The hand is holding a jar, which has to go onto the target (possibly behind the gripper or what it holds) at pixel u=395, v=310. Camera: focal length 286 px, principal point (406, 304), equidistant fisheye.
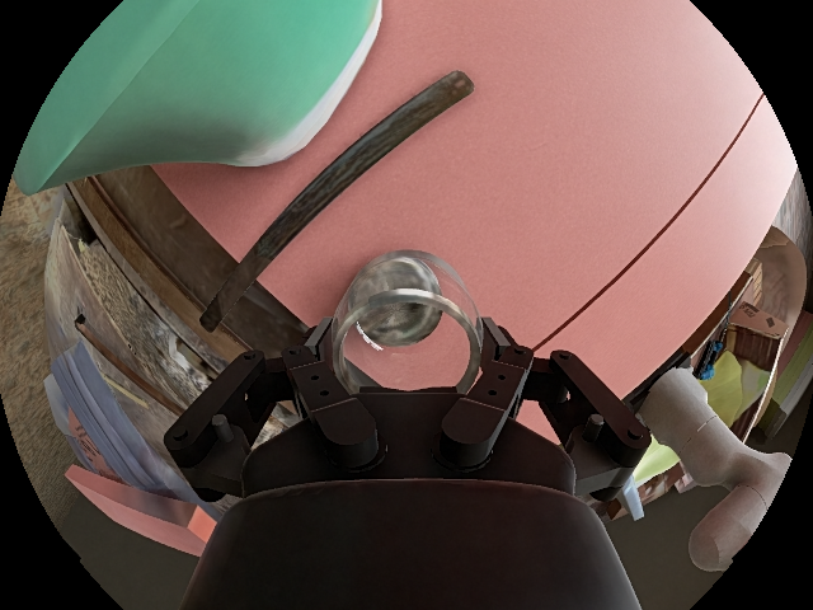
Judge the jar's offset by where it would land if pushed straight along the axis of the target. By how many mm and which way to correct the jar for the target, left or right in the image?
8.5 mm left
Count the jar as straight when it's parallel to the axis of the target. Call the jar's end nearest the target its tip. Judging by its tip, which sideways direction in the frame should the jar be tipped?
Left
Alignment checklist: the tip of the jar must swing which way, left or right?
left
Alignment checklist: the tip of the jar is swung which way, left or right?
right
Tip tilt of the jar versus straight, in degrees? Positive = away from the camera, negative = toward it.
+3°
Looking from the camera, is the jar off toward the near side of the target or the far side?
Near side
